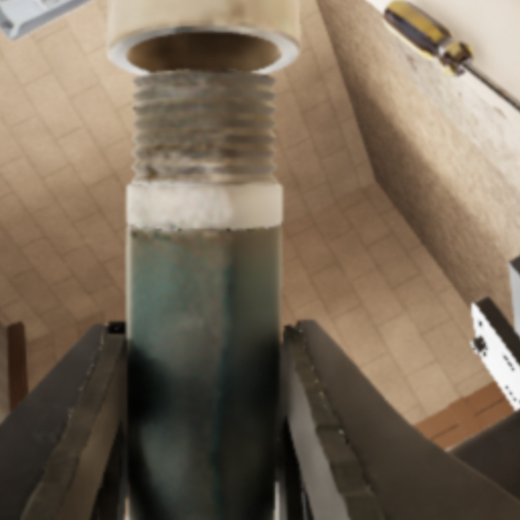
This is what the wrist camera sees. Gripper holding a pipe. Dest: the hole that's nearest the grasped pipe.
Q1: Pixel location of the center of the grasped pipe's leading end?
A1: [204, 79]
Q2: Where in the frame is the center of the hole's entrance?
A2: [203, 56]
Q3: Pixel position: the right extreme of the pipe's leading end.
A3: [276, 79]
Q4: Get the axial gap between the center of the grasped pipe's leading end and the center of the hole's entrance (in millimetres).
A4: 3.4 mm
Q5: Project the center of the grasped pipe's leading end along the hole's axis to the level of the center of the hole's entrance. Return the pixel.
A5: [203, 56]
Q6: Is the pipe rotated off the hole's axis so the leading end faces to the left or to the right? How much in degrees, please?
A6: Right, 1°
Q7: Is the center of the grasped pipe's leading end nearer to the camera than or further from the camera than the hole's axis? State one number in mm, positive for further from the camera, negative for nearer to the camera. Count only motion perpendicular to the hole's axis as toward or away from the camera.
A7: -0.2
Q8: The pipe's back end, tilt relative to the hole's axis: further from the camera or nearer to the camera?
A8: Further
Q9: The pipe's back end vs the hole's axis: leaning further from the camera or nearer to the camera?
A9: Further
